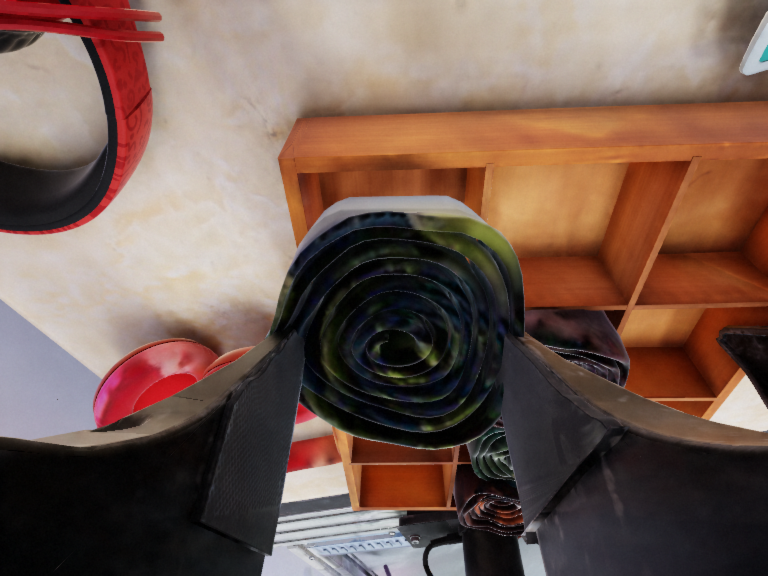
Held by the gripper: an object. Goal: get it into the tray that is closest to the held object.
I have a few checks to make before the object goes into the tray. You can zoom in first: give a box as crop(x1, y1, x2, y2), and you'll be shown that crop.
crop(190, 100, 600, 510)
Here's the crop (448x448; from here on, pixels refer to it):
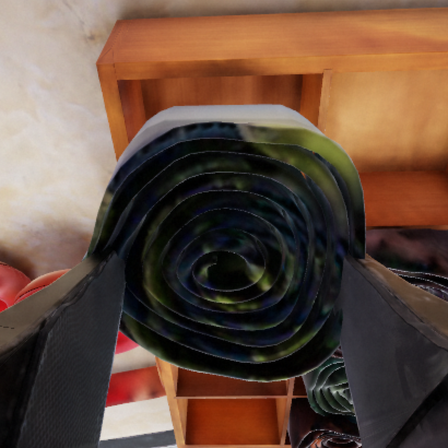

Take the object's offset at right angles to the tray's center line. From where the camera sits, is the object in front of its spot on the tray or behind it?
behind

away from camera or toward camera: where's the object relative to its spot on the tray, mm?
away from camera, 3.9 mm

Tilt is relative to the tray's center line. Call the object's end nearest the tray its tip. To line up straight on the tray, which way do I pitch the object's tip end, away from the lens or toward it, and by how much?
Toward the lens, 20.3°

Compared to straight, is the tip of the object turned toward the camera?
No
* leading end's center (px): (227, 199)
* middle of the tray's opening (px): (222, 162)
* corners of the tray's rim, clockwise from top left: (116, 79), (324, 72), (305, 227), (144, 230)
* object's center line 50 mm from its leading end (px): (225, 252)
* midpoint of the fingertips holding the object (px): (227, 243)
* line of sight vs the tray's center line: 35.2°
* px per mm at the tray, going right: 2.2
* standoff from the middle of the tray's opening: 21.2 mm
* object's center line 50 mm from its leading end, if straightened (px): (228, 295)
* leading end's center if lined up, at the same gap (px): (222, 192)
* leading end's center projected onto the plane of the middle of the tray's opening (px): (226, 169)
